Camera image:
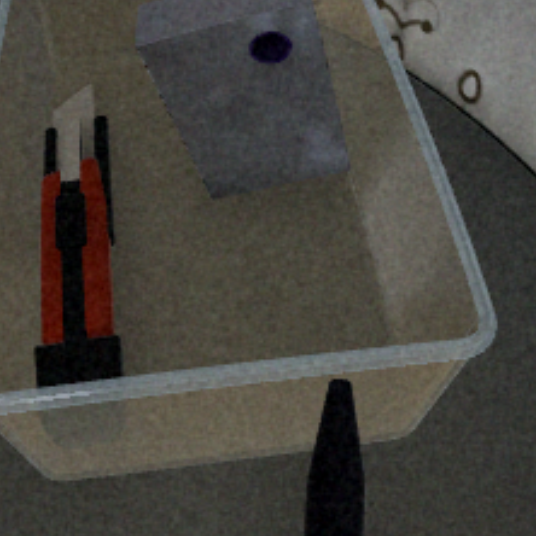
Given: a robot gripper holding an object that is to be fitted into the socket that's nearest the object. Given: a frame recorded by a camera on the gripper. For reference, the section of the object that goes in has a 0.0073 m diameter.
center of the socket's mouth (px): (270, 48)
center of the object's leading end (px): (340, 378)
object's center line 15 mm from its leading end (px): (337, 460)
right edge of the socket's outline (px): (288, 45)
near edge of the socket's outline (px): (268, 34)
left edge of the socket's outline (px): (252, 50)
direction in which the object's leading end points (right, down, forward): [0.06, -0.93, 0.36]
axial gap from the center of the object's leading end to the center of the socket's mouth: 0.0886 m
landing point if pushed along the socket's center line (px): (290, 53)
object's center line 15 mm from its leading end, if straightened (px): (351, 459)
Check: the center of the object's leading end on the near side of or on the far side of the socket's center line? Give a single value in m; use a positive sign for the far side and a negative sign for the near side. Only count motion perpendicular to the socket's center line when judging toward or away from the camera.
0.0025
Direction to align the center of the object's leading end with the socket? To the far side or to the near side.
near side
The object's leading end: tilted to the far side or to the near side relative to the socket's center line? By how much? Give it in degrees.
0°
